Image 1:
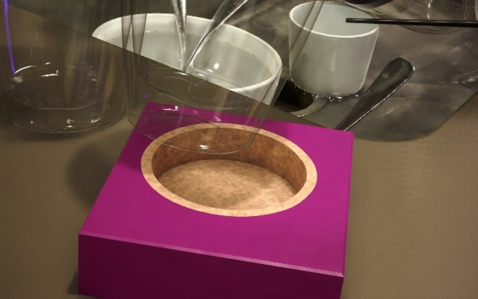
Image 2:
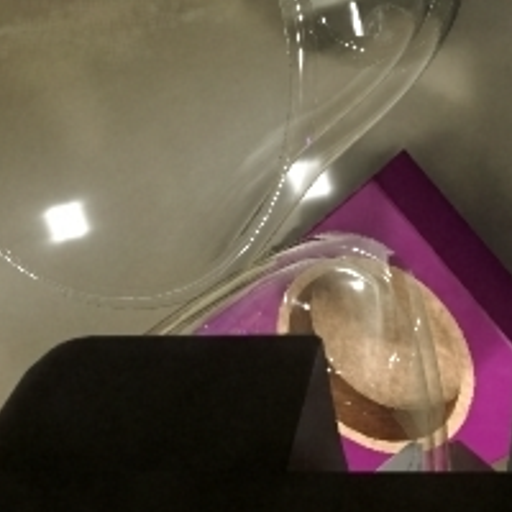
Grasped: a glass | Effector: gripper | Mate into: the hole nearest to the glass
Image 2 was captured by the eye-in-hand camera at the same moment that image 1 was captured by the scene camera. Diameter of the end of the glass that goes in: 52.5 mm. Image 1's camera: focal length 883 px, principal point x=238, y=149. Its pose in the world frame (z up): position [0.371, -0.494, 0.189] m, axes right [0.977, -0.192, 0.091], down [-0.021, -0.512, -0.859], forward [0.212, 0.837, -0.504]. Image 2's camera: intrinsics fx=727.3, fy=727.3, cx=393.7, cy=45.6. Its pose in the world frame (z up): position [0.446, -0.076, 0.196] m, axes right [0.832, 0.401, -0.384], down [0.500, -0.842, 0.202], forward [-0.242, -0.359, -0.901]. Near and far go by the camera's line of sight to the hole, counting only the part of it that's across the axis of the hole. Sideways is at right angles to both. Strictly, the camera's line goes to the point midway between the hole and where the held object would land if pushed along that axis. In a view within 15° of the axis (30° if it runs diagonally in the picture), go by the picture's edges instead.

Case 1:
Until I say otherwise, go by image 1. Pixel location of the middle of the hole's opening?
x=229, y=165
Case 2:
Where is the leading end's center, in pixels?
x=188, y=131
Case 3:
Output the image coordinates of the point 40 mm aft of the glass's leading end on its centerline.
x=213, y=26
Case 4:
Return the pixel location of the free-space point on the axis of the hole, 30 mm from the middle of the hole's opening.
x=236, y=91
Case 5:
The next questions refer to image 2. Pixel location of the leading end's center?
x=344, y=304
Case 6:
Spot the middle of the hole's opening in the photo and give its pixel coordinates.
x=370, y=356
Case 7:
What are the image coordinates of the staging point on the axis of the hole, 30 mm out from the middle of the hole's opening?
x=322, y=425
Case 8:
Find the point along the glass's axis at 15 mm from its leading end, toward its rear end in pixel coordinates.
x=331, y=333
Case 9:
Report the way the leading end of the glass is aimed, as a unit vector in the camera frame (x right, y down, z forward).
[0.17, -0.17, 0.97]
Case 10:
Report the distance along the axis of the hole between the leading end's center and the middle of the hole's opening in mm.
5.8 mm
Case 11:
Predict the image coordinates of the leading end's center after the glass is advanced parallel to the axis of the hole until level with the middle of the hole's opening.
x=353, y=293
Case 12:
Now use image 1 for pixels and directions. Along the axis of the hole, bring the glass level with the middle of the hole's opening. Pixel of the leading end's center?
x=187, y=145
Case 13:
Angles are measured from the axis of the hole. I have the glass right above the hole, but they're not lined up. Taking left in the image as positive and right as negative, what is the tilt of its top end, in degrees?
-8°
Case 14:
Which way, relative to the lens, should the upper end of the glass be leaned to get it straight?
Toward the lens
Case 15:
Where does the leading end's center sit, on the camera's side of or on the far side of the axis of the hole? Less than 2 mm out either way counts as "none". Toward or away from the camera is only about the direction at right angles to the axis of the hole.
Far side
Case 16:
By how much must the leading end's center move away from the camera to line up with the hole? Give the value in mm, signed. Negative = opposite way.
-11.9
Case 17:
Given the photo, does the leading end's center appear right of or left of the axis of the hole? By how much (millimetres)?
Left, 15.9 mm
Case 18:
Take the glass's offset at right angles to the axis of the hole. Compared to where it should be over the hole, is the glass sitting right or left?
left
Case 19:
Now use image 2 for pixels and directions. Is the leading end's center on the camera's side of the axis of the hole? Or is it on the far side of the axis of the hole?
Camera's side
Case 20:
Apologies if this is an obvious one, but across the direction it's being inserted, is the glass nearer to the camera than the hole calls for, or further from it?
nearer
